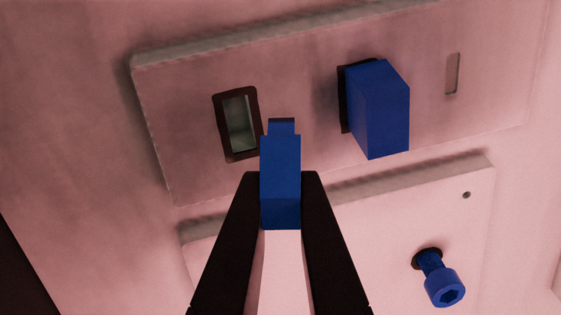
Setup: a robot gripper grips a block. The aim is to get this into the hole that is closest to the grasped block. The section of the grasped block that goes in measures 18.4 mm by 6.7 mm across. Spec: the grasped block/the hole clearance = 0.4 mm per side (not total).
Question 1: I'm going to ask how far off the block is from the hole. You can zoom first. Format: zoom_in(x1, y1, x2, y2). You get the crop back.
zoom_in(160, 10, 370, 220)
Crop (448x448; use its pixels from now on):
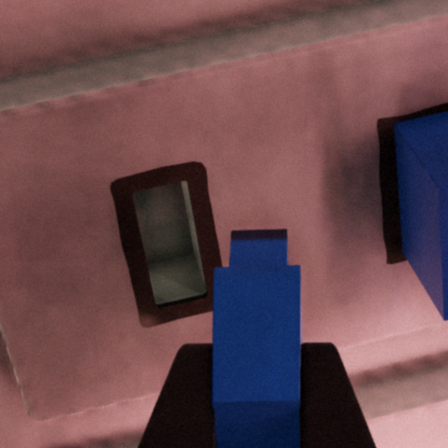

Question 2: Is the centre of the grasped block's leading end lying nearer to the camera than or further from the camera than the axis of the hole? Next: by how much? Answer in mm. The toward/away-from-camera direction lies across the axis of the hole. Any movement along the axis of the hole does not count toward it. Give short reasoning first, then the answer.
Leading end at [262, 292], hole at [171, 246]
Gap along the axis ≈ 16.6 mm
Pushed straight in, it lands at [234, 220]
Its miss has a component of 4.3 px nearer to the camera
Scale that way ≈ 6.17 px/mm
Offset = 4.3 / 6.17 = 0.7 mm
Answer: nearer, 0.7 mm

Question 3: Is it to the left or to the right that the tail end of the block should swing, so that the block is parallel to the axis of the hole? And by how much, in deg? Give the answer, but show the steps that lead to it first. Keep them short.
Leading end at [262, 292]
20 mm back along its center line: [259, 399]
If it were straight, that would be at [304, 398]
The difference has a component of 42.9 px to the left
At about 9.12 px/mm, that's 42.9 / 9.12 = 4.7 mm
Its tail end leans asin(4.7 / 20) = 14° that way, so its leading end points to the right
Answer: right, 14°

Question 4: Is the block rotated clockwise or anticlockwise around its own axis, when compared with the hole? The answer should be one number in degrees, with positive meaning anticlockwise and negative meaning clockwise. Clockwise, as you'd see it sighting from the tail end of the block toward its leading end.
-4

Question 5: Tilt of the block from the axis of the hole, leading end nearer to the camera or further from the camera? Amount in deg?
further, 4°

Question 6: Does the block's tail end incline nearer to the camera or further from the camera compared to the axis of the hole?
nearer

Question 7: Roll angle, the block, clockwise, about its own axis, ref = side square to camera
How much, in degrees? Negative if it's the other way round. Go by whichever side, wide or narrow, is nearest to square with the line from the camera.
-4

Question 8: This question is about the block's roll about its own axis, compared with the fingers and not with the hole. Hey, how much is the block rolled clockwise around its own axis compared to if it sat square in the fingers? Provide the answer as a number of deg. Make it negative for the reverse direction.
-1
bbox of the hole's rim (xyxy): [130, 179, 209, 309]
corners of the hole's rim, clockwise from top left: [130, 192], [188, 179], [209, 297], [156, 309]
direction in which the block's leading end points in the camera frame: [0.02, -0.60, 0.80]
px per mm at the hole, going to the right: 7.5
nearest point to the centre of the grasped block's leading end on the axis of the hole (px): [194, 321]
